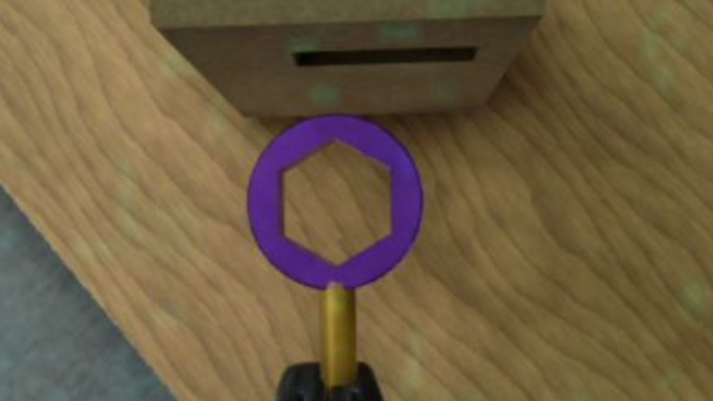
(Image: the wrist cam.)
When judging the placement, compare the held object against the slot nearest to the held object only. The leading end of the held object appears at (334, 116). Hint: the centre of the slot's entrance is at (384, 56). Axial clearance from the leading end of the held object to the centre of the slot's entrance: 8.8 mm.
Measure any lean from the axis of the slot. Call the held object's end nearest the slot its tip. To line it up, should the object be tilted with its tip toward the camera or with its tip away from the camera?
Tilt it 2° with its tip away from the camera.
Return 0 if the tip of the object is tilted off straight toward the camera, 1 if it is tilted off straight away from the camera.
0
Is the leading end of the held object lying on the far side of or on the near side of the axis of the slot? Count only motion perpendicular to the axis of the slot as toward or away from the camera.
near side
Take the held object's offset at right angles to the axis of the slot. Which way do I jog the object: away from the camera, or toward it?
away
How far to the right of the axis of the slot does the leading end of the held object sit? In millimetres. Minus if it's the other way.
-6.7
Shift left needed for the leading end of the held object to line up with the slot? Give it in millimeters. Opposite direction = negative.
-6.7
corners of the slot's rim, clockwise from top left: (290, 52), (480, 46), (473, 61), (296, 66)
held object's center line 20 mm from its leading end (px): (336, 274)
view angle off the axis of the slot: 75°
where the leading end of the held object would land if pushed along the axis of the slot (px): (333, 47)
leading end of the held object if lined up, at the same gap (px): (386, 122)
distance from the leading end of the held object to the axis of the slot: 8.4 mm
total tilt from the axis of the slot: 2°
